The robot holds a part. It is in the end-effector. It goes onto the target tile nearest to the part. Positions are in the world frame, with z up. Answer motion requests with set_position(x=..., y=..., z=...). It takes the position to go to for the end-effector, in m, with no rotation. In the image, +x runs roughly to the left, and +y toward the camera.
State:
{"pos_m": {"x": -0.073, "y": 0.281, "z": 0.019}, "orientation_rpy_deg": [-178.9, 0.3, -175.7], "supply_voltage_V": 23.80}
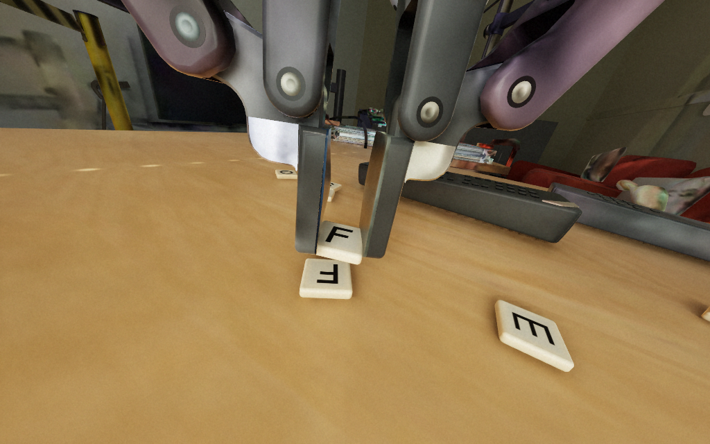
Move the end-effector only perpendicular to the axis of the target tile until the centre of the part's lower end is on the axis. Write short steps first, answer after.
Now at {"x": -0.073, "y": 0.281, "z": 0.019}
Move by {"x": 0.003, "y": 0.002, "z": 0.000}
x: -0.073 + 0.003 = -0.070
y: 0.281 + 0.002 = 0.283
z: 0.019 + 0.000 = 0.019
Answer: set_position(x=-0.070, y=0.283, z=0.019)
